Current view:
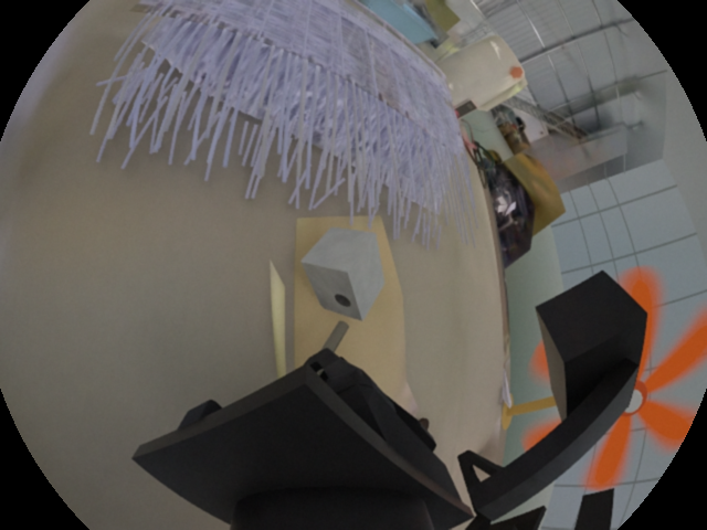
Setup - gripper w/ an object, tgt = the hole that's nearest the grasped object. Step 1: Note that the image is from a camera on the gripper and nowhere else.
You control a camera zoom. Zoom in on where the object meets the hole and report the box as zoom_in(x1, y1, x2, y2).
zoom_in(300, 250, 420, 370)
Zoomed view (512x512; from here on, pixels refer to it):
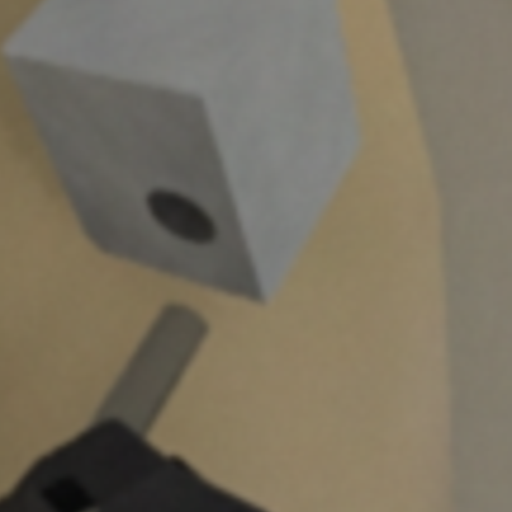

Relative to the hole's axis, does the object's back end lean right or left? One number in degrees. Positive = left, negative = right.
-0.7
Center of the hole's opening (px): [181, 217]
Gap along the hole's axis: 12 mm

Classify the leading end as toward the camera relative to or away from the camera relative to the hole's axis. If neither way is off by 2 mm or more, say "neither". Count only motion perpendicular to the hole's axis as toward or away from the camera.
Away

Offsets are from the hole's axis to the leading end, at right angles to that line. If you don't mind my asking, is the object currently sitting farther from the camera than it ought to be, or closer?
farther
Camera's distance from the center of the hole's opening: 17.2 cm
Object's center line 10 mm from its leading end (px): [156, 367]
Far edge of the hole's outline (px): [173, 230]
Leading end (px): [186, 318]
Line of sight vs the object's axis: 60.7 degrees
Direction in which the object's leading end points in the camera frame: [0.43, -0.61, 0.66]

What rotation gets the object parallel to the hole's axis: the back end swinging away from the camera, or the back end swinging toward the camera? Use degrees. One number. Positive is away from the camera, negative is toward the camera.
4.9
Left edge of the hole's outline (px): [152, 198]
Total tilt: 4.9 degrees
